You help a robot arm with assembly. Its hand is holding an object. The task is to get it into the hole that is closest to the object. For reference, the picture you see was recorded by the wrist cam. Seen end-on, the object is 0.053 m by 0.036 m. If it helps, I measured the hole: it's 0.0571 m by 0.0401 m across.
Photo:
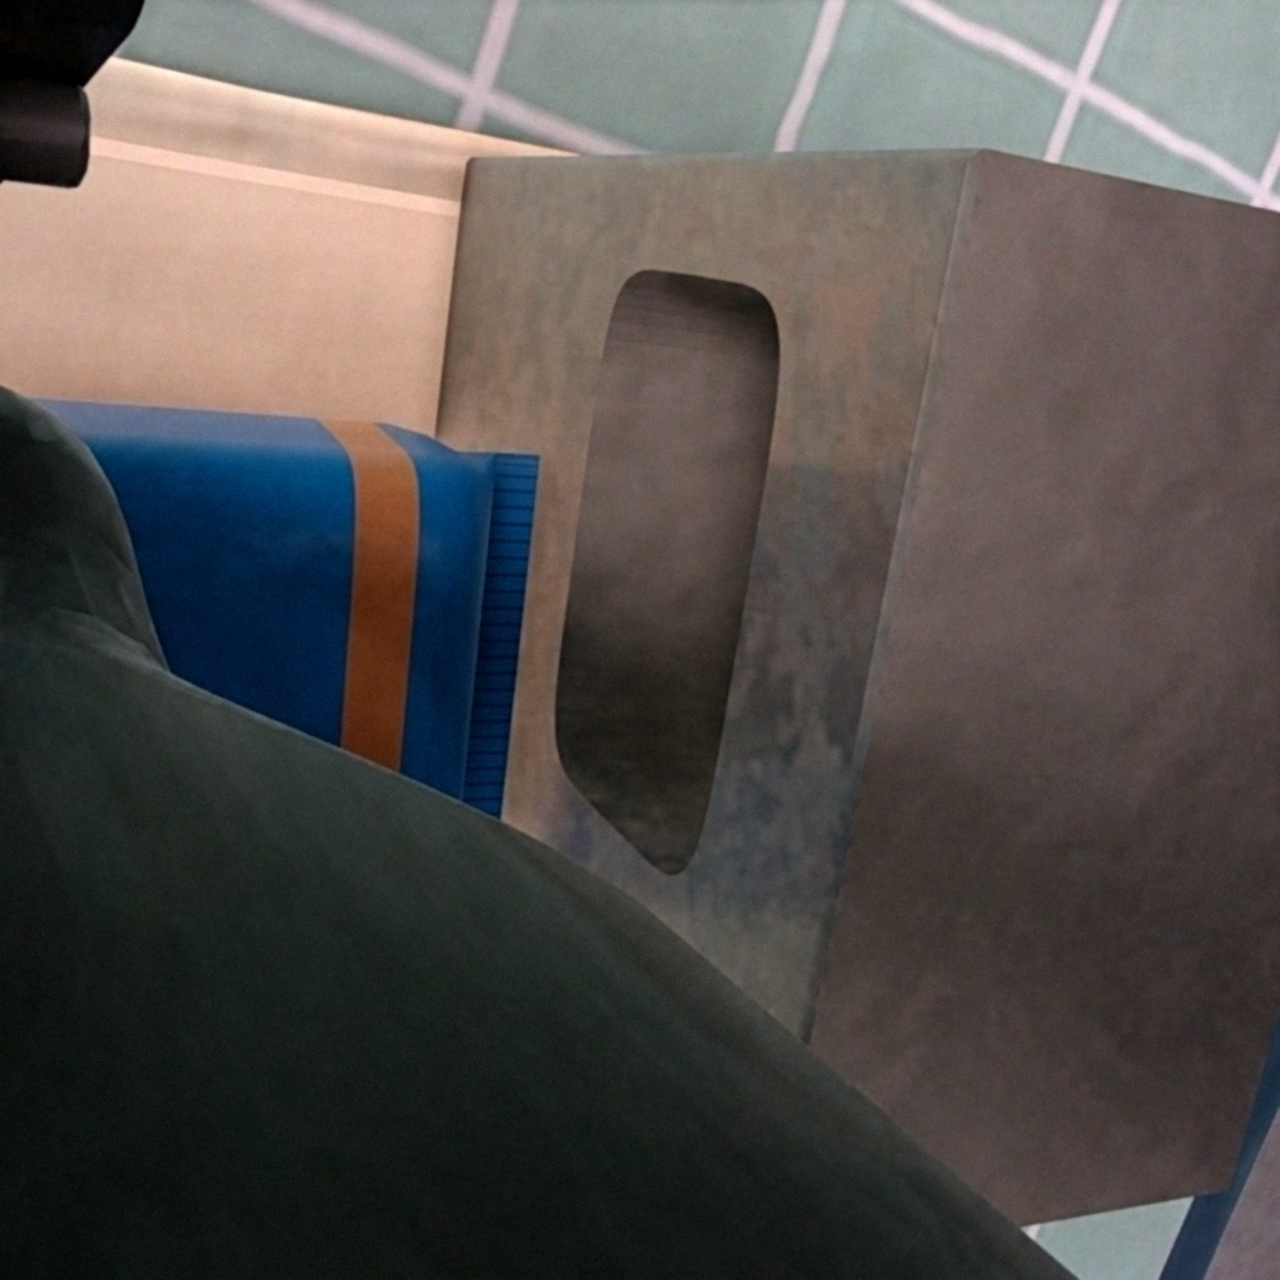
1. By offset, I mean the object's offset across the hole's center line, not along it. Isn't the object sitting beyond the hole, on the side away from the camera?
Yes
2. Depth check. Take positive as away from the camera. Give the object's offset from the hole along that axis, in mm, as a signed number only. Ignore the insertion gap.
+26.0
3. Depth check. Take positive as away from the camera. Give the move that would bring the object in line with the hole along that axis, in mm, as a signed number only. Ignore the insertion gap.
-26.0
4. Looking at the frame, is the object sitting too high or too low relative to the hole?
Too low
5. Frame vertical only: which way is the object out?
Toward the bottom
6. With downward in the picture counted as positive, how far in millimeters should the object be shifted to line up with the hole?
-12.4 mm
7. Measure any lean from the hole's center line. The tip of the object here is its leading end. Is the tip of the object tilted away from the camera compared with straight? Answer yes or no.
no
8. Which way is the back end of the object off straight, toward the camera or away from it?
Away from the camera, by 3°.
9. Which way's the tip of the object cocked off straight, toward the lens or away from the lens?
Toward
